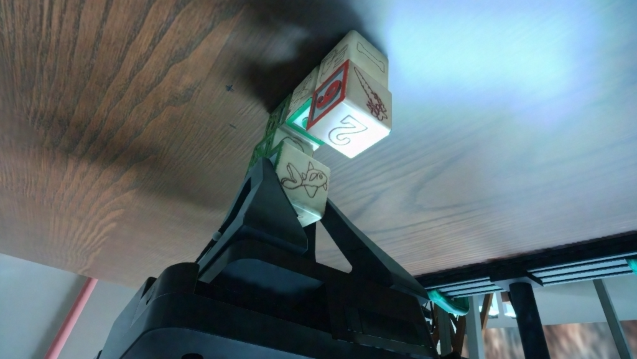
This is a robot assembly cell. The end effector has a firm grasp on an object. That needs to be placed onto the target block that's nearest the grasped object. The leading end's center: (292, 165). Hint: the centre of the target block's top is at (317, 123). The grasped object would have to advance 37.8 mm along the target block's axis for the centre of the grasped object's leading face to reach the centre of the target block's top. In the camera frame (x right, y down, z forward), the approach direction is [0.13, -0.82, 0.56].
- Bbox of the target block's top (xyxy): [283, 95, 352, 146]
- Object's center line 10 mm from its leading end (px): (288, 181)
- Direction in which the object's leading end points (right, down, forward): [0.14, -0.82, 0.56]
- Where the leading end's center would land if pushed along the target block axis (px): (303, 115)
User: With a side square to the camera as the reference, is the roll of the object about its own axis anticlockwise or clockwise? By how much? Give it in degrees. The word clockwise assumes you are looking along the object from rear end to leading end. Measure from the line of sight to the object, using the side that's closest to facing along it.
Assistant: 27° clockwise
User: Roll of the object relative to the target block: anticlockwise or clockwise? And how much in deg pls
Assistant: 1° clockwise
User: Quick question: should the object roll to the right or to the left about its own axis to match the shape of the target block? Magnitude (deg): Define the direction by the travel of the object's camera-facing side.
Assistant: 1° left
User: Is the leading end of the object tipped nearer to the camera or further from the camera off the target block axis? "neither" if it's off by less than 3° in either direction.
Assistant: neither
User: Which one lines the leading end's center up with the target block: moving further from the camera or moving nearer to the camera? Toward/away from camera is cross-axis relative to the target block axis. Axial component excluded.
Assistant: Further
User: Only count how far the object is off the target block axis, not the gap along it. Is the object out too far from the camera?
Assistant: No
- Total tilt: 0°
